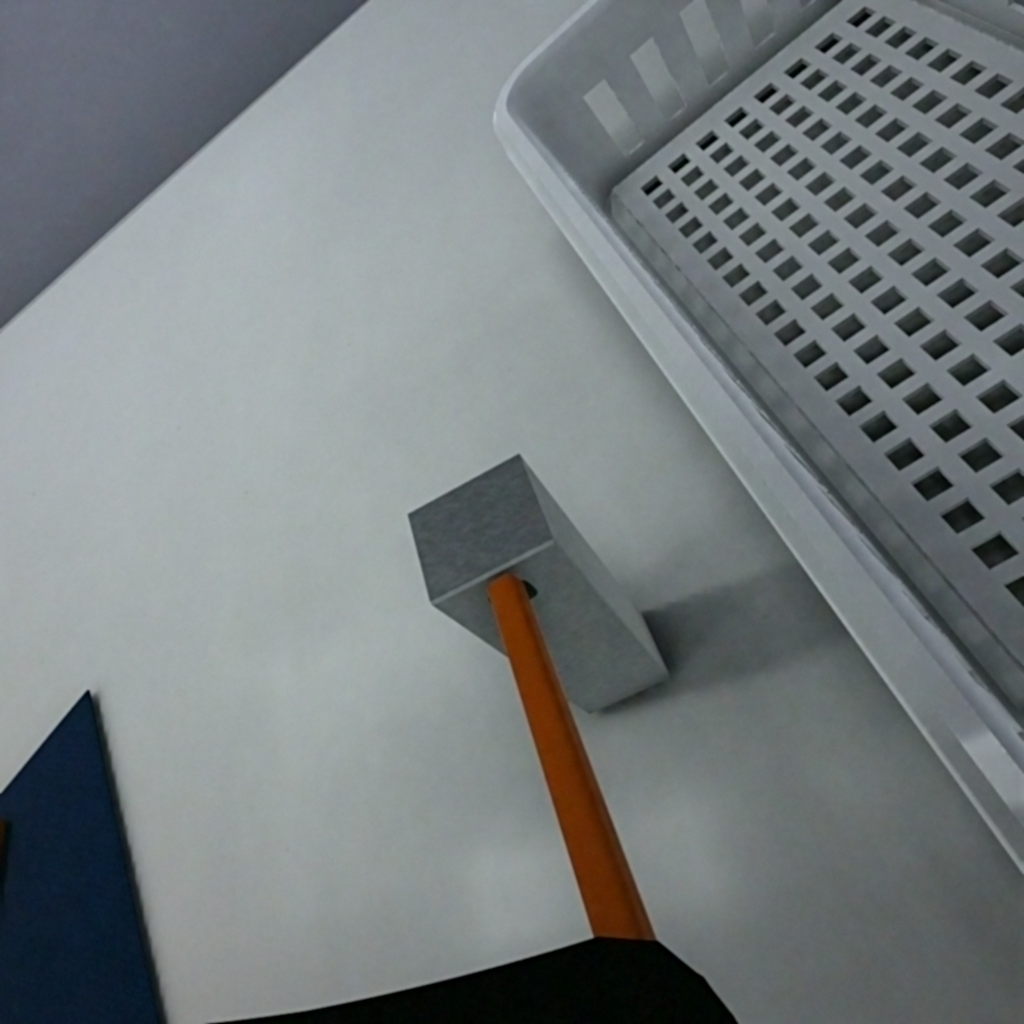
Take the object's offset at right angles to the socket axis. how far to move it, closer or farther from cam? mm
farther, 6.2 mm
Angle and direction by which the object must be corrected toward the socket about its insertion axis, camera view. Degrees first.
7° clockwise
